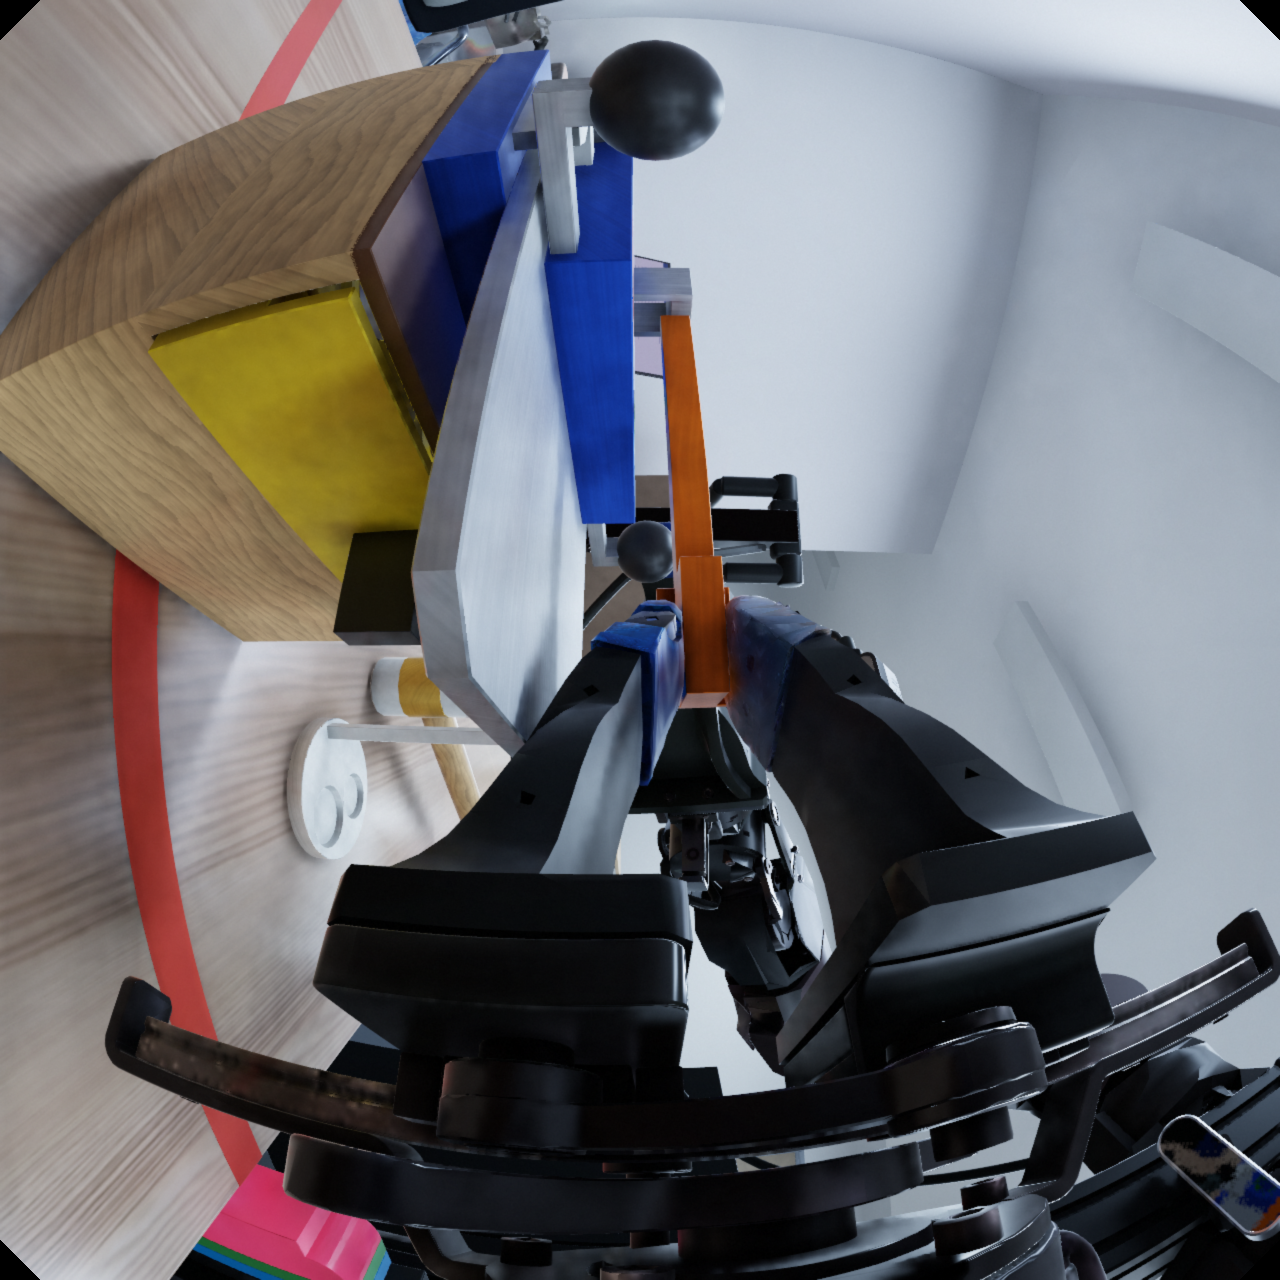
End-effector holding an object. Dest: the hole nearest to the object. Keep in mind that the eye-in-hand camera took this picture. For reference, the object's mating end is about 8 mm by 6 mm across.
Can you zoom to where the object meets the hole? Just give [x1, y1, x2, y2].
[590, 280, 760, 450]
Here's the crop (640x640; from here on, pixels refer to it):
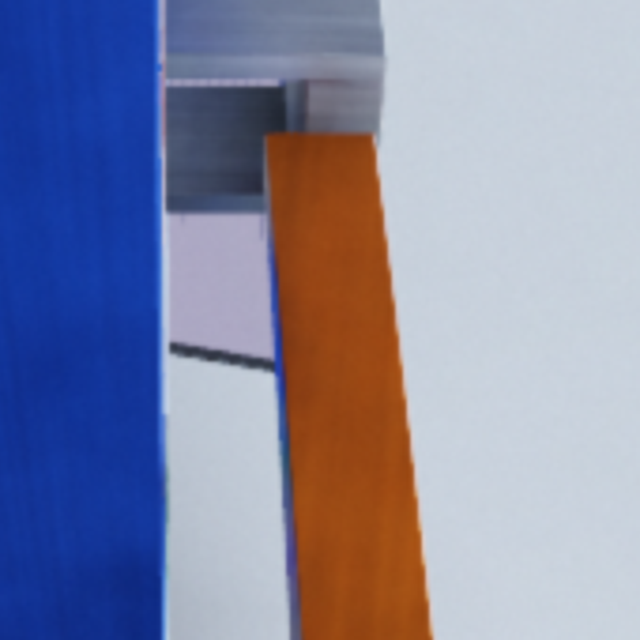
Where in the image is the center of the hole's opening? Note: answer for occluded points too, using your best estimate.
(218, 135)
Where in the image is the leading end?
(318, 152)
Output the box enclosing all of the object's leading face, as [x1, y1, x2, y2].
[263, 129, 375, 176]
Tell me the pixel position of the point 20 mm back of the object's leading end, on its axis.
(335, 359)
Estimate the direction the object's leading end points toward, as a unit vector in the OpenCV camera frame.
[-0.03, -0.97, 0.23]
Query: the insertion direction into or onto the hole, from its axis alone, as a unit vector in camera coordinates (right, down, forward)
[-0.01, -0.93, 0.37]
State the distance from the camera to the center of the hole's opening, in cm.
17.6 cm
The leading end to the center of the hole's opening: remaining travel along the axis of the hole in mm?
3.4 mm
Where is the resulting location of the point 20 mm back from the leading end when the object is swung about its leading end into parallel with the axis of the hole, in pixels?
(331, 332)
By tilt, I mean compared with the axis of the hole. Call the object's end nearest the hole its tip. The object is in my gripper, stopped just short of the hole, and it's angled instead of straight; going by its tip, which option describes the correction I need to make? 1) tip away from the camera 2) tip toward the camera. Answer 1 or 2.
1
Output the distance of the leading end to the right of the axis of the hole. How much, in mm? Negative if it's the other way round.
7.3
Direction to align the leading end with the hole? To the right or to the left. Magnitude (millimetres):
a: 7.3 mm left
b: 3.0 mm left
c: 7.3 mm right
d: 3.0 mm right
a
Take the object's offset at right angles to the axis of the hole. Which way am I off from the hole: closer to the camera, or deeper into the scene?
Closer to the camera.
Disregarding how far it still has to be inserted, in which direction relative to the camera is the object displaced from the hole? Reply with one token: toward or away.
toward
